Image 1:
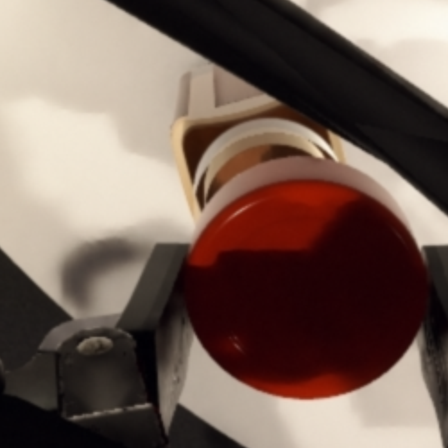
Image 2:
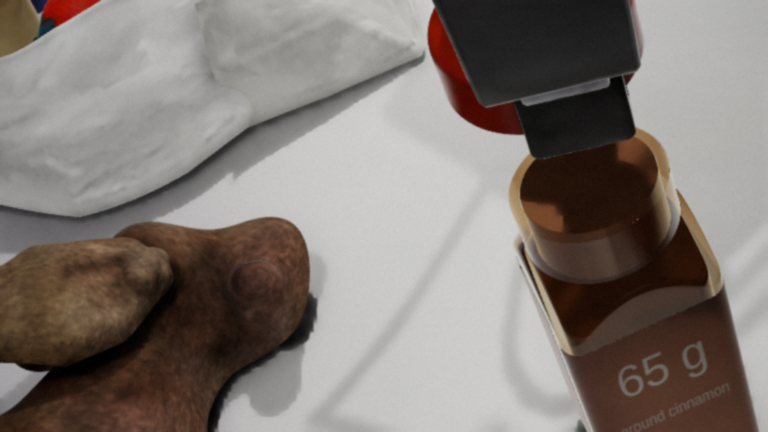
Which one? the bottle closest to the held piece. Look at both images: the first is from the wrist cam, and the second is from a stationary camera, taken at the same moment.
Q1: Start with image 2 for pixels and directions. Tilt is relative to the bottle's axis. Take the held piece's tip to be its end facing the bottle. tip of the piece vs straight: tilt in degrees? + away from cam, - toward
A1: +5°

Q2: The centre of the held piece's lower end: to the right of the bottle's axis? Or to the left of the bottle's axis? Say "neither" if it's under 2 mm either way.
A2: neither

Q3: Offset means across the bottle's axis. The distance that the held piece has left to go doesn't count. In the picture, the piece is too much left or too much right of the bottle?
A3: Too much left

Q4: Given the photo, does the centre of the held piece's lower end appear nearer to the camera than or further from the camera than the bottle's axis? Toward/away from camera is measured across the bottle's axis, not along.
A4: further

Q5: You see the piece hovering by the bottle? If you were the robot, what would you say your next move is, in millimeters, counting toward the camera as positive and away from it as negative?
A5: +3.3 mm
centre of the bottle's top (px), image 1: (274, 211)
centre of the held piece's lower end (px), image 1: (302, 264)
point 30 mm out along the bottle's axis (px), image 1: (284, 261)
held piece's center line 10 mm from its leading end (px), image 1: (304, 286)
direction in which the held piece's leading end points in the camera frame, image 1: [0.01, -0.37, 0.93]
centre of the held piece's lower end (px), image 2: (541, 58)
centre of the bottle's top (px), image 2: (587, 179)
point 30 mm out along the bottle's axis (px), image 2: (557, 85)
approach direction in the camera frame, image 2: [0.33, 0.67, 0.67]
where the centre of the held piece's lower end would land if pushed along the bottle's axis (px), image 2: (578, 172)
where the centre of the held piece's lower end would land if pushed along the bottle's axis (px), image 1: (287, 204)

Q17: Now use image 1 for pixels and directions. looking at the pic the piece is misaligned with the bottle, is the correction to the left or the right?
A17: to the left

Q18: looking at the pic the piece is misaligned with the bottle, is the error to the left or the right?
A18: to the right
